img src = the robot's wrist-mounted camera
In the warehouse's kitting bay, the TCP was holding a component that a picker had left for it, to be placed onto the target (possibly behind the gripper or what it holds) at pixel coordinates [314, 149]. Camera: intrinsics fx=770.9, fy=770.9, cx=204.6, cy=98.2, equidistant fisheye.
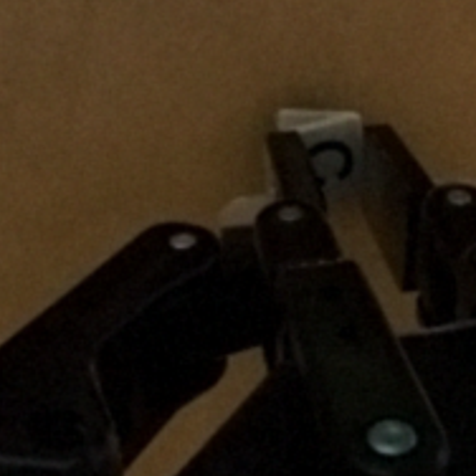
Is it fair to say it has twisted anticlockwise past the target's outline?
Yes

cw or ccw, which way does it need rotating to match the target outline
cw

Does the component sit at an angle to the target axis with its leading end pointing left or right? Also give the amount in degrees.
Unclear from this view: somewhere between 27° left and 9° right. A closer look or another angle would help.

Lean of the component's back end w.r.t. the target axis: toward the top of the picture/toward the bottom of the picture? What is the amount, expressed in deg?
Hard to tell from this view: probably between 15° up and 21° down. A closer look or another angle would help.

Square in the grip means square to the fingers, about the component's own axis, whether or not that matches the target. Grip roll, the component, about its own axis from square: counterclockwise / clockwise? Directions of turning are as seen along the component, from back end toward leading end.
counterclockwise
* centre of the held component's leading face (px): (324, 158)
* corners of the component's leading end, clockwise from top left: (275, 130), (356, 109), (371, 185), (293, 206)
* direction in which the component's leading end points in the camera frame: [-0.04, -0.25, 0.97]
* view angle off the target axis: 10°
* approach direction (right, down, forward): [0.02, -0.06, 1.00]
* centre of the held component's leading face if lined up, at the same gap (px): (323, 159)
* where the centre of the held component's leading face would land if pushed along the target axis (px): (314, 148)
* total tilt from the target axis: 11°
